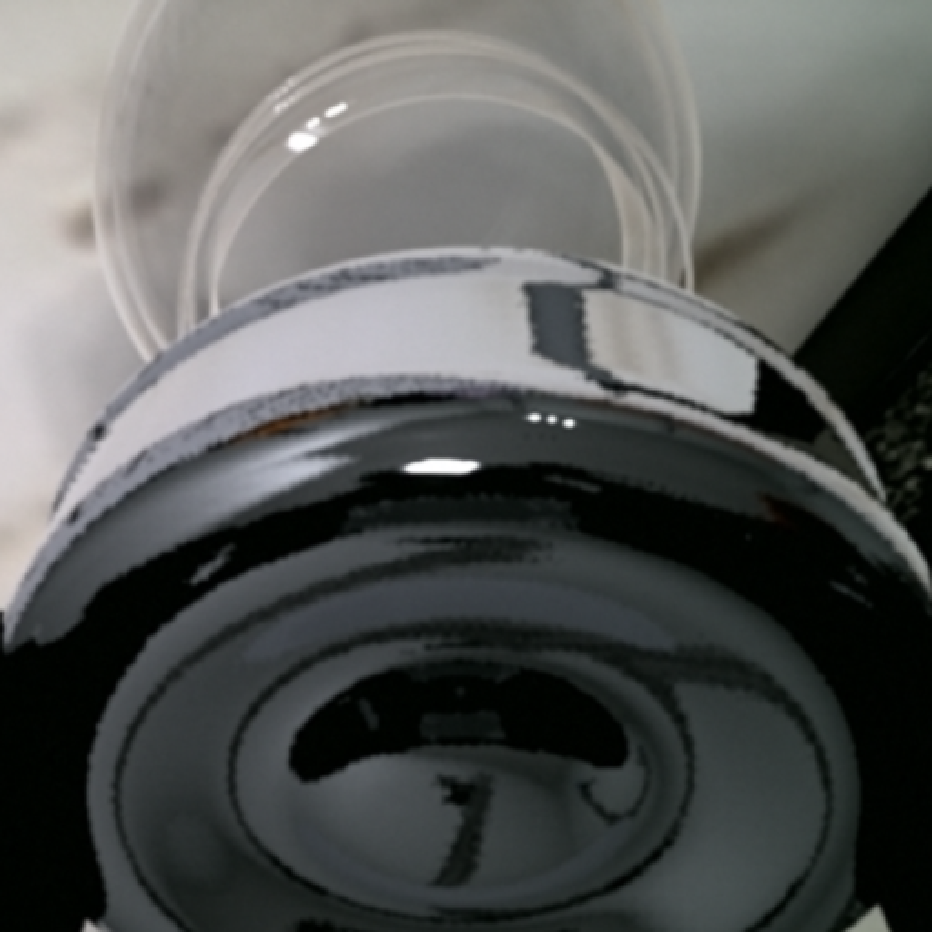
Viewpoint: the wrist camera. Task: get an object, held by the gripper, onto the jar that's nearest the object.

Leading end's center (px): [456, 650]
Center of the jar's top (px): [443, 354]
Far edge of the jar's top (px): [495, 553]
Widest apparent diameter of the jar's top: 526 px
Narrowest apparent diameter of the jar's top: 481 px
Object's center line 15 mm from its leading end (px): [462, 843]
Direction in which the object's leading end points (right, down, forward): [0.04, -0.62, 0.78]
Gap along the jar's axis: 35.7 mm
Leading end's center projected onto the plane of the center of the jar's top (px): [400, 404]
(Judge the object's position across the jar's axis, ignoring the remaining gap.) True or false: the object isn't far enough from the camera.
False
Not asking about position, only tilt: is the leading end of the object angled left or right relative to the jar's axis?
Right
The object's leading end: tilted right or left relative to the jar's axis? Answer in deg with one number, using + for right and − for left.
7
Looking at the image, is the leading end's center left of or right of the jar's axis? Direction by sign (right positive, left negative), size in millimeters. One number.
-5.1
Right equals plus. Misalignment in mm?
-5.1 mm
